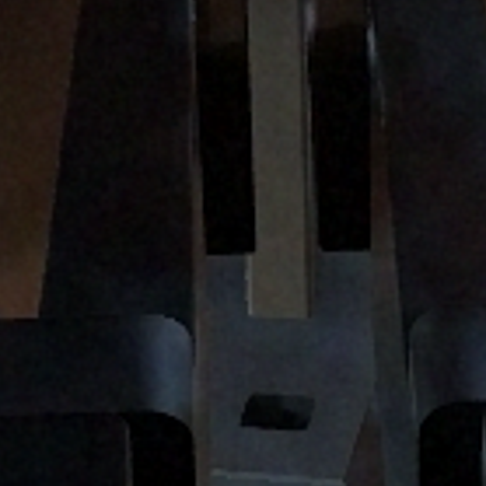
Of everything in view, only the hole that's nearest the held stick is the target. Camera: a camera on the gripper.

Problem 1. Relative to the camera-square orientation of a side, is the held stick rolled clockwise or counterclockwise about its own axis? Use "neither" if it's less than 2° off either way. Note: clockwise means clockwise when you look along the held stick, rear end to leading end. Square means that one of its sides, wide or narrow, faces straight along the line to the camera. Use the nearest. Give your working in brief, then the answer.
Across its leading end, its midline runs from (249, 304) to (313, 307)
Square to the camera, that would run from (249, 306) to (314, 304)
So it's rolled about 7° clockwise
=> clockwise
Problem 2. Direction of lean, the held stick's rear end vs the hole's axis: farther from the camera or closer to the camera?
farther
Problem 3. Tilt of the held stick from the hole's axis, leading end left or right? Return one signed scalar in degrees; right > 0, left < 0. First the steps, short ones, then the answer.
Leading end at (281, 305)
20 mm back along its center line: (274, 89)
If it were straight, that would be at (231, 107)
The difference has a component of 47.0 px right
At about 13.46 px/mm, that's 47.0 / 13.46 = 3.5 mm
Its rear end leans asin(3.5 / 20) = 10° that way, so its leading end points left
=> -10
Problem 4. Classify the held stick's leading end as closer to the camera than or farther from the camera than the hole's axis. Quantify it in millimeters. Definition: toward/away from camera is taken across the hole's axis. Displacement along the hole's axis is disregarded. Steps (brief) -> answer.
Leading end at (281, 305), hole at (278, 412)
Gap along the axis ≈ 9.0 mm
Pushed straight in, it lands at (303, 388)
Its miss has a component of 16.1 px farther from the camera
Scale that way ≈ 8.92 px/mm
Offset = 16.1 / 8.92 = 1.8 mm
=> farther, 1.8 mm
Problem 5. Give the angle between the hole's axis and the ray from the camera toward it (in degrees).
46°
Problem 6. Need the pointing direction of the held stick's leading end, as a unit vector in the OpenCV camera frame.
[0.04, 0.89, 0.46]
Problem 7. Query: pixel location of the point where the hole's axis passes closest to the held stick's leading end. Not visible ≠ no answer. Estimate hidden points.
(256, 328)
